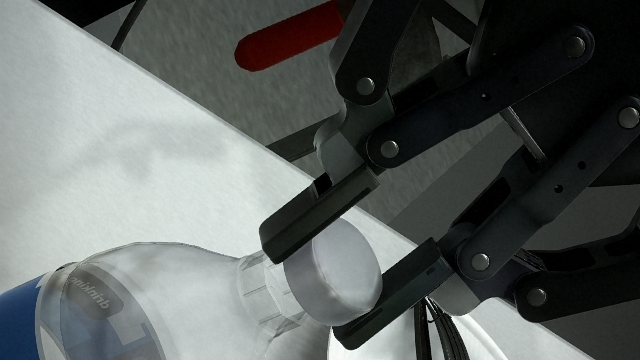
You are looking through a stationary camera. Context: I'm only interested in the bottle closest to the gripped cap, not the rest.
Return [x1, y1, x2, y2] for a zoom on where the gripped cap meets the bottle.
[220, 200, 380, 360]
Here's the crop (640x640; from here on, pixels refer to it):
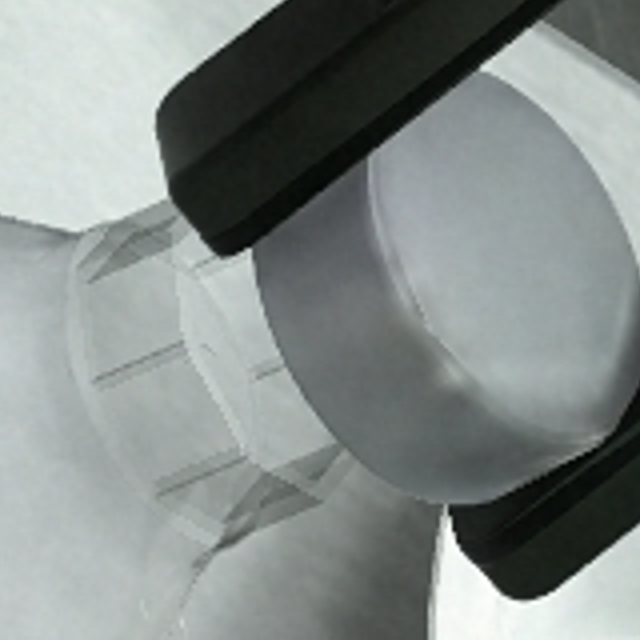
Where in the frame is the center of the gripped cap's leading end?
[390, 316]
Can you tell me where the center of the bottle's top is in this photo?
[269, 339]
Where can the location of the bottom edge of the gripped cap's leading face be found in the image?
[483, 505]
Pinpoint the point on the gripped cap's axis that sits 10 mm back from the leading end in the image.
[493, 261]
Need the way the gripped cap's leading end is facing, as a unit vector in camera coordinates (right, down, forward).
[-0.72, 0.41, 0.56]
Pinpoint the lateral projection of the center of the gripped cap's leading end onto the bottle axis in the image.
[356, 301]
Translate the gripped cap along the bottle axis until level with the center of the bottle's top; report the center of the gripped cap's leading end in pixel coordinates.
[303, 354]
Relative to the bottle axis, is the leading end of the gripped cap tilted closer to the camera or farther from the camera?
Farther
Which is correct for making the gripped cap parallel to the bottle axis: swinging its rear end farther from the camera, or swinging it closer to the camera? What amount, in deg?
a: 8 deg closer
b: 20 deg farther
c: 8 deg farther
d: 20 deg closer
c
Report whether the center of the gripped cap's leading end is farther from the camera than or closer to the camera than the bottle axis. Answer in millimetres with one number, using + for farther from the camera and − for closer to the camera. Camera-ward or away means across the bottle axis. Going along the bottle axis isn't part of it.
4.0
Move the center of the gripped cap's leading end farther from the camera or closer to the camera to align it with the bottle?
Closer
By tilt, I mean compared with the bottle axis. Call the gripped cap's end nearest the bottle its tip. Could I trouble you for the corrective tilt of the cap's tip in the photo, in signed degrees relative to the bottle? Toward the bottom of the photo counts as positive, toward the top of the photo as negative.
-4°
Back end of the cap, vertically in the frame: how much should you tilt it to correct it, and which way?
4°, down
